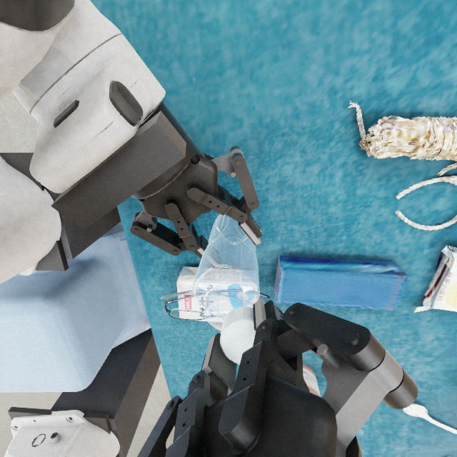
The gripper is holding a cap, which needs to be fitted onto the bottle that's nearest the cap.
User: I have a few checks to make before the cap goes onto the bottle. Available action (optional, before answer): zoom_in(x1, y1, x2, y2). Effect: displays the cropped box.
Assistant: zoom_in(180, 230, 320, 370)
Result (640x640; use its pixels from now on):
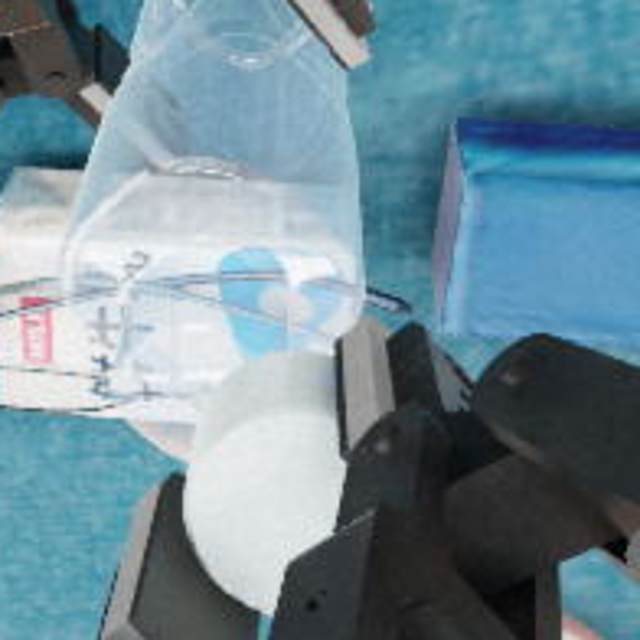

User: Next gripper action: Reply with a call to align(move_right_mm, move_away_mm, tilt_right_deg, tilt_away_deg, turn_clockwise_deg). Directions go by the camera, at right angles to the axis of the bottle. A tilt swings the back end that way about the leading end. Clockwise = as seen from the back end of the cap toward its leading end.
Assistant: align(-17.4, -3.9, 1, 13, 0)

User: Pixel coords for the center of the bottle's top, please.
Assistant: (197, 396)

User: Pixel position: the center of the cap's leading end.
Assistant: (303, 451)

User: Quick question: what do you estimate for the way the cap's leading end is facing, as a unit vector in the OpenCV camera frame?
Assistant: [0.08, -0.16, 0.98]

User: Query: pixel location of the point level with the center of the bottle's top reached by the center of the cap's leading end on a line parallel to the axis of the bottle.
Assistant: (303, 426)
